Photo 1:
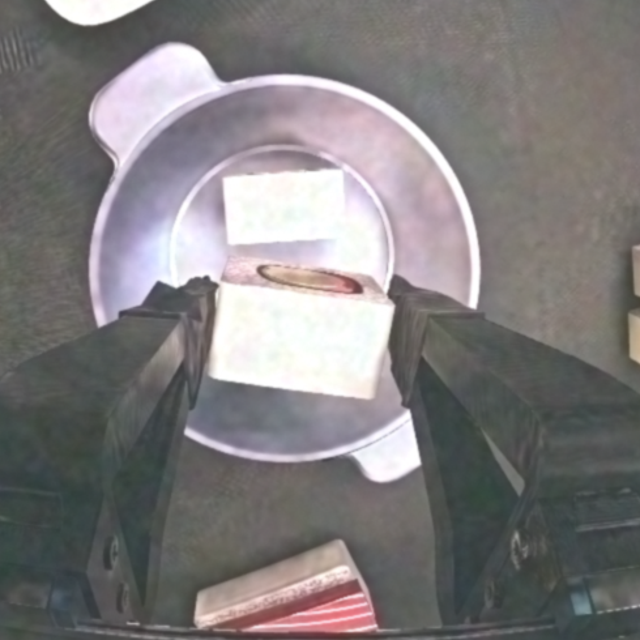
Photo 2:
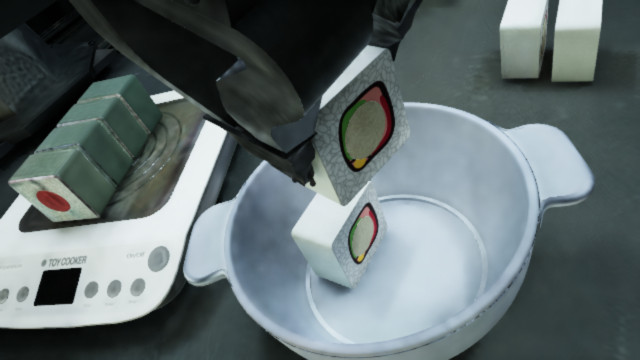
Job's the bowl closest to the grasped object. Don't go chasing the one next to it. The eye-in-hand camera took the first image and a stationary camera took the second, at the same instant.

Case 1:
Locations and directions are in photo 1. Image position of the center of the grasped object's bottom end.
(294, 303)

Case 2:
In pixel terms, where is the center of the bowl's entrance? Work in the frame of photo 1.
(289, 280)

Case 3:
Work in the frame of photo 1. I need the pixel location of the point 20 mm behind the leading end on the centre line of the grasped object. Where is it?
(299, 323)

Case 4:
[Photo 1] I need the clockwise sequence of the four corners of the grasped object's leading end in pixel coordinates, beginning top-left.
(230, 253), (370, 274), (355, 351), (218, 332)

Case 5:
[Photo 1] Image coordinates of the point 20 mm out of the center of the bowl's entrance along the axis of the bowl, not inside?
(293, 294)

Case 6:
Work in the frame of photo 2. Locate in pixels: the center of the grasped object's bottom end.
(356, 161)

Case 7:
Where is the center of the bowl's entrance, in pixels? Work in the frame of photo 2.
(365, 199)

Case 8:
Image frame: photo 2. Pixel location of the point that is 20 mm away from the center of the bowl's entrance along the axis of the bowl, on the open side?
(351, 163)

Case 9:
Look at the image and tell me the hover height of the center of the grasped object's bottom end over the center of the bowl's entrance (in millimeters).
21.4 mm

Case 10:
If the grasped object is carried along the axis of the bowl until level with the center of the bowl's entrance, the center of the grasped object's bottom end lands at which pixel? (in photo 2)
(370, 200)

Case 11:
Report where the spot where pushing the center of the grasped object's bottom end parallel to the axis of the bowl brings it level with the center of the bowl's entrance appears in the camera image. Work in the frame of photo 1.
(290, 287)

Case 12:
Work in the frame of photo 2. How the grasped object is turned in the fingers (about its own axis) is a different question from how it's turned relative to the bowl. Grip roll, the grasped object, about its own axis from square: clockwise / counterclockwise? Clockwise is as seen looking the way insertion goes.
clockwise

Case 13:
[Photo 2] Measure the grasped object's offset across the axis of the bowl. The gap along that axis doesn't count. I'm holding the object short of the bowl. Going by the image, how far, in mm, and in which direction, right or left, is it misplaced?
1.7 mm, right

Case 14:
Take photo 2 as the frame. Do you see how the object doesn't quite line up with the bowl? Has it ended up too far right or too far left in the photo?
It's ended up too far right.

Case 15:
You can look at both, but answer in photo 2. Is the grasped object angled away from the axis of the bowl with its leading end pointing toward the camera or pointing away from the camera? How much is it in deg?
0 degrees

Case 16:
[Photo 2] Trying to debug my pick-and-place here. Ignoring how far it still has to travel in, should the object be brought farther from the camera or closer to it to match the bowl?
Farther

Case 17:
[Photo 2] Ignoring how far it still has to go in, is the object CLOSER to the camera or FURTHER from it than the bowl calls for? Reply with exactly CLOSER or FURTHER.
CLOSER
